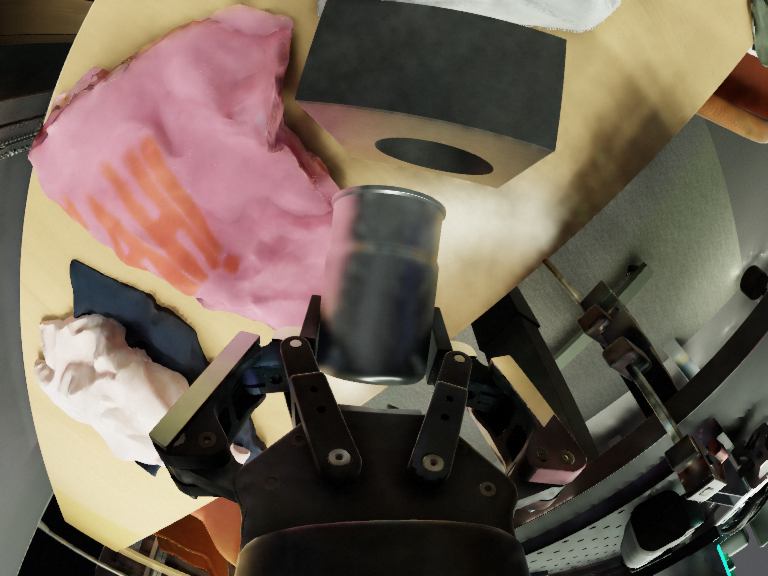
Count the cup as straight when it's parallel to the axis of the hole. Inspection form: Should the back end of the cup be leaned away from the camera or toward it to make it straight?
The back end should be leaned 16° away from the camera.

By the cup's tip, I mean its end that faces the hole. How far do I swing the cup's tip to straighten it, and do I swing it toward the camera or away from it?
16°, toward the camera

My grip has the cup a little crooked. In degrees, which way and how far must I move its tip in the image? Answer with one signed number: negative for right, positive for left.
-6°

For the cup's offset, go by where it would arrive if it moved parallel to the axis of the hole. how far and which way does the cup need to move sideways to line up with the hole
16.8 mm right

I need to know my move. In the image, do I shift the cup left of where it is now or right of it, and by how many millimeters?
Right of it, 16.8 mm
